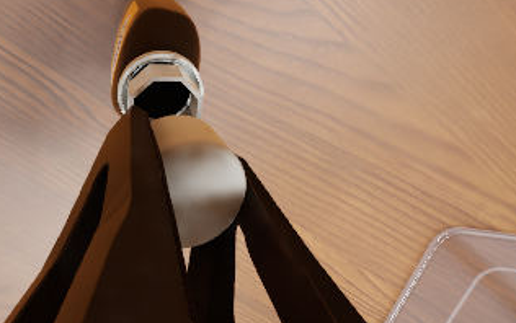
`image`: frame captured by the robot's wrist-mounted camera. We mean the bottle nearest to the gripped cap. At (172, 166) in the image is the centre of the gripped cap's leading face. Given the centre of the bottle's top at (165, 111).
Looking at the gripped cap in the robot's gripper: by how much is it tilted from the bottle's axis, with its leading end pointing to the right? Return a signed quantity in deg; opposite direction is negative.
-9
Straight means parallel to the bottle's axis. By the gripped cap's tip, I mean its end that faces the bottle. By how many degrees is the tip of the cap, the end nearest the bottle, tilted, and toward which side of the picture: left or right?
9° to the left
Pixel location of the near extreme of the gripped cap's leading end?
(160, 117)
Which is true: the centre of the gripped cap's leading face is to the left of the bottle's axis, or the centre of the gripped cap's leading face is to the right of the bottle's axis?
Left
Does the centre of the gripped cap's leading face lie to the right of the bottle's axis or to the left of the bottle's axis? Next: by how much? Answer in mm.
Left, 2 mm
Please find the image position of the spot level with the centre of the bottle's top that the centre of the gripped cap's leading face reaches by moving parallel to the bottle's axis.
(165, 133)
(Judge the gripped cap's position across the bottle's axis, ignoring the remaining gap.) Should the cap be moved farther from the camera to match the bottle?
No
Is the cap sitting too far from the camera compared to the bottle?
Yes
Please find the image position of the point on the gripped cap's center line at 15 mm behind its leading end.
(189, 196)
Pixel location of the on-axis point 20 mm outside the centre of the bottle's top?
(174, 143)
